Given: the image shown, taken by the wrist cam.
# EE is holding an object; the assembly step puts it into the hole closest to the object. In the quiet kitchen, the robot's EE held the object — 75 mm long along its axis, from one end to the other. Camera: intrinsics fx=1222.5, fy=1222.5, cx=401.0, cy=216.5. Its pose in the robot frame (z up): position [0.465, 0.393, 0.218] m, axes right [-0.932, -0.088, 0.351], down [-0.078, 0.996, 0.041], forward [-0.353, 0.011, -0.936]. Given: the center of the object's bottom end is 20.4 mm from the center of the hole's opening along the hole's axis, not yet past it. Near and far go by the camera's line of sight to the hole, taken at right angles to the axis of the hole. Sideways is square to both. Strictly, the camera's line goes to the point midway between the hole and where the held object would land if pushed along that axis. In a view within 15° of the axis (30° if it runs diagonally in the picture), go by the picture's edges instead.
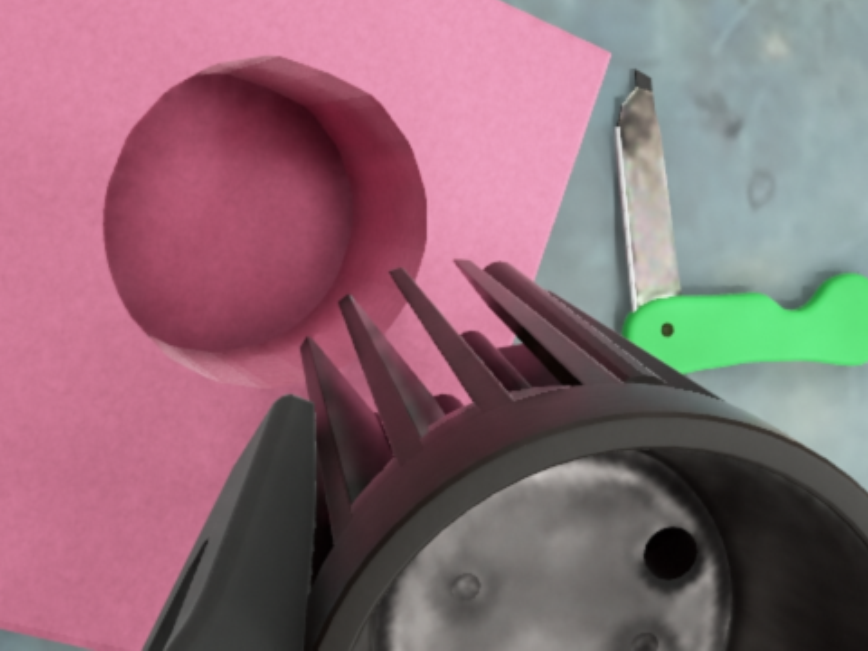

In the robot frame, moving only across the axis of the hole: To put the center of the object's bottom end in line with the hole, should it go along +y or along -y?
-y
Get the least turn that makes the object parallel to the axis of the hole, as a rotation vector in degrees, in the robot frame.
[7, -11, 0]
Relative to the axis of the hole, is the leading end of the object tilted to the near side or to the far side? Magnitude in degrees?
Far side, 9 deg
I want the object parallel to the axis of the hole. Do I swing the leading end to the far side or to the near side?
Near side
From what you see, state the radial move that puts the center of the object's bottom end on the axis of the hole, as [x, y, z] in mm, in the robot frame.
[19.7, -23.3, 0.0]
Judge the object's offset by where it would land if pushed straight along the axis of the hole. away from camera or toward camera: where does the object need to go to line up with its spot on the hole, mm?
toward camera, 25.5 mm
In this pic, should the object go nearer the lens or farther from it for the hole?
Nearer
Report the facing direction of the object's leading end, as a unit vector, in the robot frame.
[-0.19, -0.13, -0.97]
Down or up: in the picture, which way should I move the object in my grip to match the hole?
up
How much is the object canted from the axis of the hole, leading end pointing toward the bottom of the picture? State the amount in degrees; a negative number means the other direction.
-10
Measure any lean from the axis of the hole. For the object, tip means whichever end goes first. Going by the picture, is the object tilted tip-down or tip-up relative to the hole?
tip-up
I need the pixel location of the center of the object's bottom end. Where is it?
(442, 417)
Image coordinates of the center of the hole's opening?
(273, 222)
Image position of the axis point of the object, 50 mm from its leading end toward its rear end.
(541, 588)
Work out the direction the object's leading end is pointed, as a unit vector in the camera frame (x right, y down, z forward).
[-0.15, -0.15, 0.98]
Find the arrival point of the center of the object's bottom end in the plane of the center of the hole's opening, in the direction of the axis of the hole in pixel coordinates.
(389, 390)
